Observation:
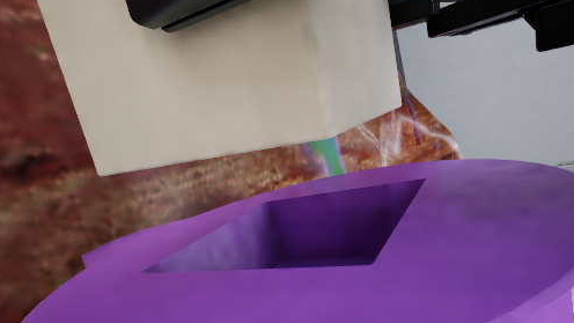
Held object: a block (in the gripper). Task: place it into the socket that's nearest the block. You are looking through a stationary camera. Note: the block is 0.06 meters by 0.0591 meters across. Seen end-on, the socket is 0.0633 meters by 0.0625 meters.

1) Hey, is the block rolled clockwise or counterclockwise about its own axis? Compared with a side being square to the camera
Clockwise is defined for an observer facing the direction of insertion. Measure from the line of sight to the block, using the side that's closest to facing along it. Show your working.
Across its leading end, its midline runs from (186, 153) to (378, 117)
Square to the camera, that would run from (158, 162) to (376, 114)
So it's rolled about 32° clockwise
Answer: clockwise
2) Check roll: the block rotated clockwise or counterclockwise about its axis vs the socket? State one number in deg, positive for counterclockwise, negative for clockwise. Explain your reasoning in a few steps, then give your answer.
Across its leading end, its midline runs from (186, 153) to (378, 117)
Matched to the socket, that would run from (187, 152) to (377, 118)
So it's rolled about 1° counterclockwise
Answer: 1
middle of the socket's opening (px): (297, 220)
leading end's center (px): (268, 138)
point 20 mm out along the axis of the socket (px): (280, 152)
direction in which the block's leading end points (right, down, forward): [0.21, 0.95, 0.24]
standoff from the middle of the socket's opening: 24.7 mm
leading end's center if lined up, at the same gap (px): (275, 136)
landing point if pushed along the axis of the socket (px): (291, 225)
